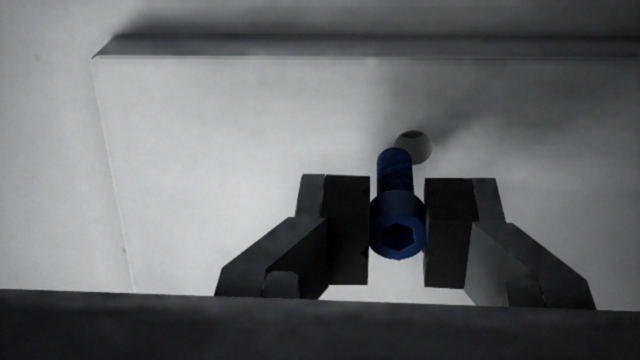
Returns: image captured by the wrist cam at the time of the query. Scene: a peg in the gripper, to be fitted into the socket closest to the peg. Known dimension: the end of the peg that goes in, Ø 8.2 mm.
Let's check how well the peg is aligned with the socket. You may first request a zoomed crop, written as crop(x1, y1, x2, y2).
crop(350, 110, 500, 260)
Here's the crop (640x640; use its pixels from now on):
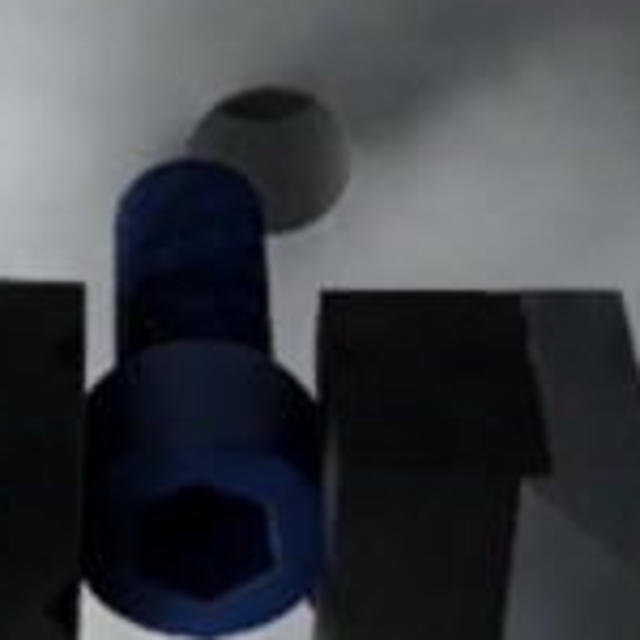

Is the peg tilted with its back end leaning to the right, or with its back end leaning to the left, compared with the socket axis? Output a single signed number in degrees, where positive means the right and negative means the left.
0

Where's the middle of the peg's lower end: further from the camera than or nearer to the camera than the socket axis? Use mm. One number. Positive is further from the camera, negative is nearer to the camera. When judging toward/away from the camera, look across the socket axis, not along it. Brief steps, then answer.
Leading end at [188, 215], socket at [269, 162]
Gap along the axis ≈ 1.1 mm
Pushed straight in, it lands at [187, 206]
Its miss has a component of 39.1 px further from the camera
Scale that way ≈ 15.9 px/mm
Offset = 39.1 / 15.9 = 2.5 mm
=> 2.5

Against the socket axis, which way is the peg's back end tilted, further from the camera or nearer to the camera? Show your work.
Leading end at [188, 215]
20 mm back along its center line: [197, 435]
If it were straight, that would be at [192, 402]
The difference has a component of 35.0 px further from the camera
At about 16.92 px/mm, that's 35.0 / 16.92 = 2.1 mm
Its back end leans asin(2.1 / 20) = 6° that way, so its leading end points nearer to the camera
=> Further

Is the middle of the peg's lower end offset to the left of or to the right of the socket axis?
Left

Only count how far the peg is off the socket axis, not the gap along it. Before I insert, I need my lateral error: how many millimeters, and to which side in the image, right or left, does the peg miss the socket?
4.6 mm, left

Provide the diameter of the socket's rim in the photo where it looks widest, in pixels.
163 px

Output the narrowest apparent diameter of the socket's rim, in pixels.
143 px

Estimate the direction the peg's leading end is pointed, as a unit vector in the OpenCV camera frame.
[0.06, -0.58, 0.81]
